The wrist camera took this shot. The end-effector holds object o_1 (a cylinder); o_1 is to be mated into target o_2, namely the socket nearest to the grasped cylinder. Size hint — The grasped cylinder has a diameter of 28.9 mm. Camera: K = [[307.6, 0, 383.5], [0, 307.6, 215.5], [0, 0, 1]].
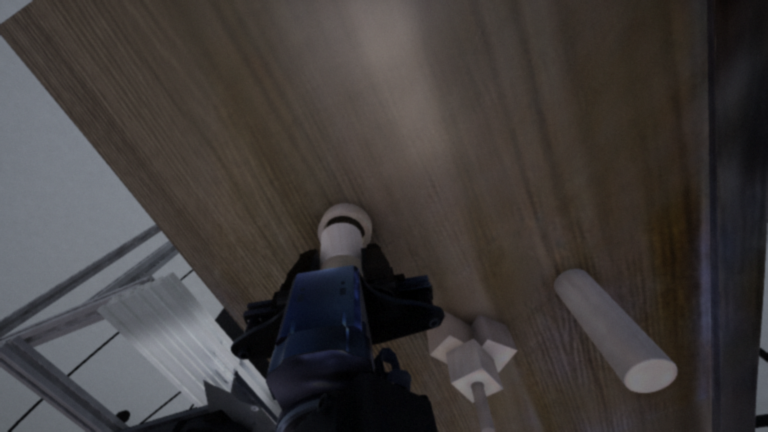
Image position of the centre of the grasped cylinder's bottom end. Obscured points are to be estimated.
(341, 237)

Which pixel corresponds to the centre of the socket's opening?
(344, 235)

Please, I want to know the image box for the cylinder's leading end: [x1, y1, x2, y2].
[321, 222, 361, 251]

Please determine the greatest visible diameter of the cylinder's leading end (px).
41 px

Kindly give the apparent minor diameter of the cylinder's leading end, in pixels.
29 px

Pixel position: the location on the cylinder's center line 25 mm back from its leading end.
(342, 263)

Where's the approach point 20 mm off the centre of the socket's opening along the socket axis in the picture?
(339, 248)

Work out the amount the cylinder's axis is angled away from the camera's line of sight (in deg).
43 deg

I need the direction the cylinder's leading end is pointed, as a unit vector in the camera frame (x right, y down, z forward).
[-0.13, -0.63, 0.77]

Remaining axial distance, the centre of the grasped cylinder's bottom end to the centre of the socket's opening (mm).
13.4 mm

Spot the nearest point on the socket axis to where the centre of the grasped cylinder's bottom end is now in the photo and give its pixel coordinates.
(341, 243)

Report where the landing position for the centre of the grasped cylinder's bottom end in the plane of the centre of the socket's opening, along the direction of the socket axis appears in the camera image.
(344, 229)

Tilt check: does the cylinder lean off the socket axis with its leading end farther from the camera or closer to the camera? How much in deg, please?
closer, 11 deg

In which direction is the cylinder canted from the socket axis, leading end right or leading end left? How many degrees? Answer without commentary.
left, 13 deg

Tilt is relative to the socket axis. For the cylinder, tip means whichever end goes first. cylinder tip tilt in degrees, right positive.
-13

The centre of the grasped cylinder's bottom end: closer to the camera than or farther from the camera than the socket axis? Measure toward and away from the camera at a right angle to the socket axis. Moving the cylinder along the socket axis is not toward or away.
closer

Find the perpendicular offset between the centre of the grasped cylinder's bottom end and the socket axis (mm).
5.2 mm
